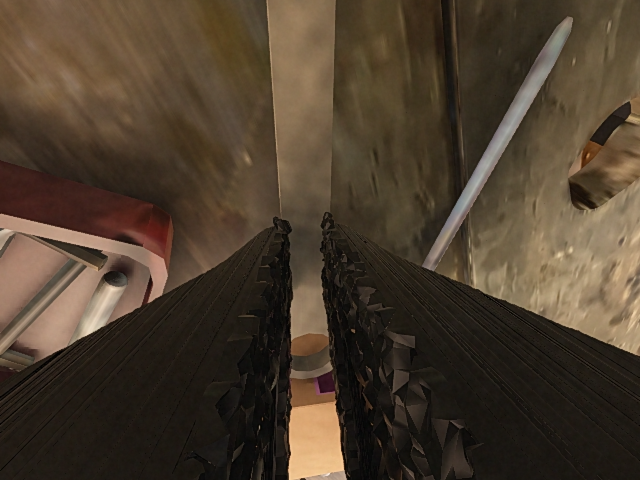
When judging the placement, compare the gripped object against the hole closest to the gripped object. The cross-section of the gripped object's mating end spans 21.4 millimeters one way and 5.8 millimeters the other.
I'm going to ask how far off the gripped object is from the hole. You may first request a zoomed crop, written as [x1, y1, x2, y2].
[160, 110, 470, 420]
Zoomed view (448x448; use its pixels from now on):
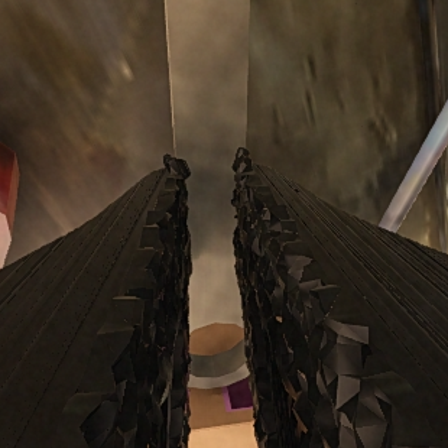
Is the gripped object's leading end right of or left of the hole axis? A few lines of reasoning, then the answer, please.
Leading end at [214, 375], hole at [282, 385]
Gap along the axis ≈ 2.7 mm
Pushed straight in, it lands at [213, 383]
Its miss has a component of 68.2 px left
Scale that way ≈ 4.71 px/mm
Offset = 68.2 / 4.71 = 14.5 mm
Answer: Left
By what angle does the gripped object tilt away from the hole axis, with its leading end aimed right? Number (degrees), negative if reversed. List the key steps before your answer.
Leading end at [214, 375]
50 mm back along its center line: [210, 166]
If it were straight, that would be at [230, 179]
The difference has a component of 23.7 px left
At about 6.38 px/mm, that's 23.7 / 6.38 = 3.7 mm
Its rear end leans asin(3.7 / 50) = 4° that way, so its leading end points right
Answer: 4
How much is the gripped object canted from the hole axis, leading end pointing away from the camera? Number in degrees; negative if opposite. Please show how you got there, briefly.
If it were straight, the gripped object would be seen about 34° from end-on
It's seen about 38° from end-on
Its rear end leans 38 - 34 = 4° away from the camera, so its leading end points towards the camera
Answer: -4
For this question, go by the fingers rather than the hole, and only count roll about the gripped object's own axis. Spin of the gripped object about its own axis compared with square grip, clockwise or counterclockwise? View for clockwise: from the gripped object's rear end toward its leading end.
Counterclockwise
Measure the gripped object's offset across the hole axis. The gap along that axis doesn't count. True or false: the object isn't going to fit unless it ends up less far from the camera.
False
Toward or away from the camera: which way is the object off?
Toward the camera
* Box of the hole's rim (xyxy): [224, 363, 340, 409]
